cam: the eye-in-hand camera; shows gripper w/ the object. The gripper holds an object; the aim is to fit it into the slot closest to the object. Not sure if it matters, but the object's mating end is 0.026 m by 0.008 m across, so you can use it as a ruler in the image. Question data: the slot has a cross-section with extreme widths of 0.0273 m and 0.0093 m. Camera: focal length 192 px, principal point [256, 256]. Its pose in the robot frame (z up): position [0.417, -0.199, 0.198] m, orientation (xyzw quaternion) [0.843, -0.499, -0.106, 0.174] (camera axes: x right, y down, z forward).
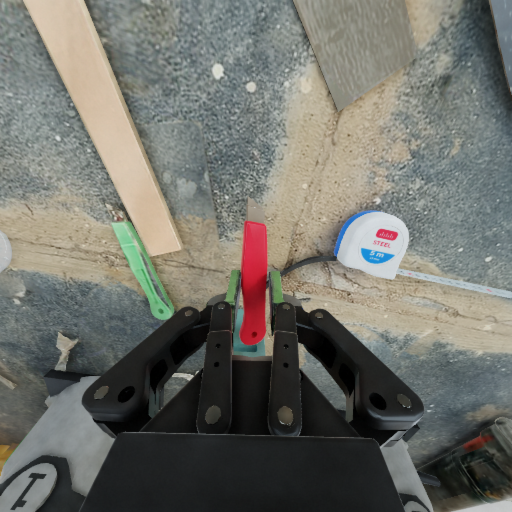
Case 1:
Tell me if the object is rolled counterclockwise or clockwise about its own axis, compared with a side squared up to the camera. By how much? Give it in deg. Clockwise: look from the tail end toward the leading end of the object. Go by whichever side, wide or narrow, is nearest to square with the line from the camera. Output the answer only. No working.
19° counterclockwise
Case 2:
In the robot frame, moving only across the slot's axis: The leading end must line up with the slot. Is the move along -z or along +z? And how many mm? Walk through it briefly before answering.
Move right ≈ -8.4 mm, along [0.40, -0.92, 0.04]
Move farther from the camera ≈ -0.5 mm, along [0.02, -0.03, -1.00]
z: -8.4 × 0.04 + -0.5 × -1.0 = 0.2 mm
Answer: 0.2 mm +z
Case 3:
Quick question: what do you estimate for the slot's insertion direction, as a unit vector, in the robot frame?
[-0.92, -0.40, 0.00]
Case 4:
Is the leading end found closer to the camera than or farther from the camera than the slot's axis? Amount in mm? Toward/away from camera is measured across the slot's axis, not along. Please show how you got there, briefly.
Leading end at [252, 342], slot at [243, 347]
Gap along the axis ≈ 7.6 mm
Pushed straight in, it lands at [251, 348]
Its miss has a component of 0.4 px farther from the camera
Scale that way ≈ 0.84 px/mm
Offset = 0.4 / 0.84 = 0.5 mm
Answer: 0.5 mm farther
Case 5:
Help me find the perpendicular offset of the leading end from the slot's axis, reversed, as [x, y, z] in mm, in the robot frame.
[-3.4, 7.7, 0.1]
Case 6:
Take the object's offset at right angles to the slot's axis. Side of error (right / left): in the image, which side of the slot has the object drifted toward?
Right
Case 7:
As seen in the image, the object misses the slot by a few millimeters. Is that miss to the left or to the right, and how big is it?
To the right, 8.4 mm
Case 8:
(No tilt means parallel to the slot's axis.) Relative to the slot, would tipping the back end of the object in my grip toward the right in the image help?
Yes
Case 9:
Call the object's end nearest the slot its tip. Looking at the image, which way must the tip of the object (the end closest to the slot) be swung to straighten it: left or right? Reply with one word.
left
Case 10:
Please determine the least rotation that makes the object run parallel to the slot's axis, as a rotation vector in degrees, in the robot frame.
[0, 0, -4]
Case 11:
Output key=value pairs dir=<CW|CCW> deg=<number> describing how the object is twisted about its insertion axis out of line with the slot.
dir=CCW deg=19
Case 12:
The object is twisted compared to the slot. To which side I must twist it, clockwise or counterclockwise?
Clockwise
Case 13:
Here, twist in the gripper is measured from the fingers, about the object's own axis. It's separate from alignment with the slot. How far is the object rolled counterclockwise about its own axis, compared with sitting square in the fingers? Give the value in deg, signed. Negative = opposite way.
20
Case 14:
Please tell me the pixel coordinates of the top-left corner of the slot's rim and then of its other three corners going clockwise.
[230, 343], [257, 344], [257, 352], [229, 350]
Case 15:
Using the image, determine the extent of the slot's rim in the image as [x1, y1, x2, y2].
[229, 343, 257, 352]
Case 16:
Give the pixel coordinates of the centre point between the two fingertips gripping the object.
[255, 281]
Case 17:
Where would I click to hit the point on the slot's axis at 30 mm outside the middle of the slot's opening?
[245, 324]
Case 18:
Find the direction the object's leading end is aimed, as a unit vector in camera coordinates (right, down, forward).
[-0.02, 0.92, 0.40]
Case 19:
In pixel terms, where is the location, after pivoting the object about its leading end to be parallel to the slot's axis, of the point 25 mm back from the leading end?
[254, 322]
